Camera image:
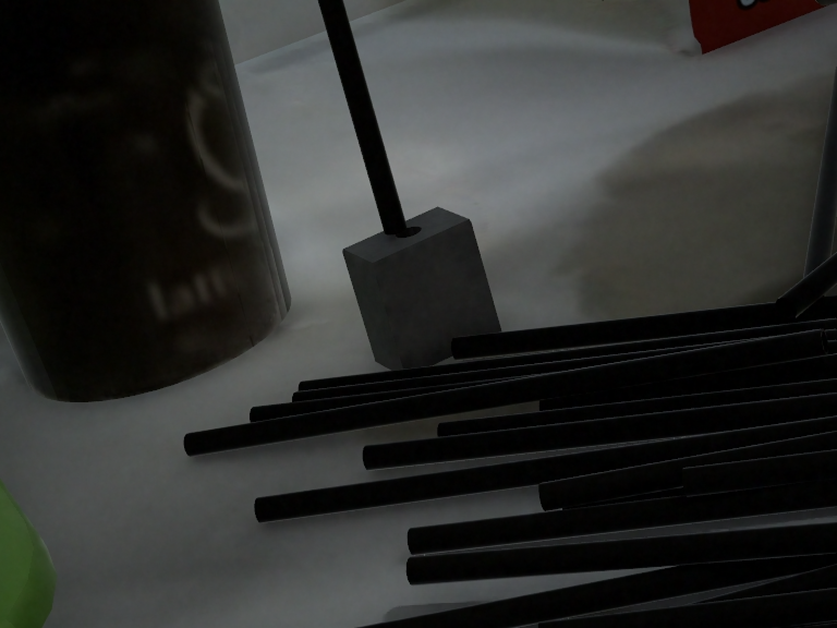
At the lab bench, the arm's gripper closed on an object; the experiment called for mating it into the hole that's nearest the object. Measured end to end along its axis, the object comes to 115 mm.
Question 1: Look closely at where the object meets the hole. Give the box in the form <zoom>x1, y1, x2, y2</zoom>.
<zoom>290, 70, 490, 270</zoom>
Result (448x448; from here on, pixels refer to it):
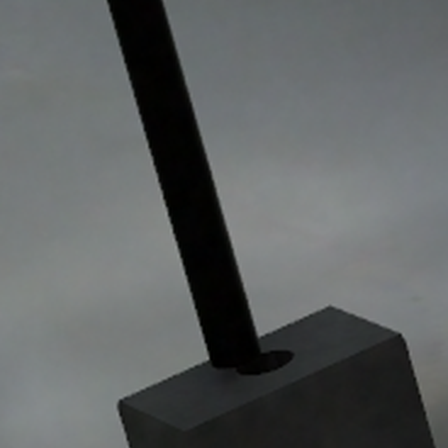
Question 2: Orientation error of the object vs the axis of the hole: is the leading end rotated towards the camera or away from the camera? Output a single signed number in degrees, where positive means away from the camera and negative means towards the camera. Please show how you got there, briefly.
Leading end at (236, 357)
20 mm back along its center line: (171, 130)
If it were straight, that would be at (170, 129)
The difference has a component of 1.1 px towards the camera
At about 3.76 px/mm, that's 1.1 / 3.76 = 0.3 mm
Its top leans asin(0.3 / 20) = 1° that way, so its leading end points away from the camera
Answer: +1
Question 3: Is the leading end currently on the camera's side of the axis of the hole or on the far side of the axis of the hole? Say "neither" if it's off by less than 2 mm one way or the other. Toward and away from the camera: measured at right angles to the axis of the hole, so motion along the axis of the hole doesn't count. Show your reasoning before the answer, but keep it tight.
Leading end at (236, 357), hole at (264, 362)
Gap along the axis ≈ 0.5 mm
Pushed straight in, it lands at (238, 363)
Its miss has a component of 6.5 px away from the camera
Scale that way ≈ 4.22 px/mm
Offset = 6.5 / 4.22 = 1.5 mm
Answer: neither
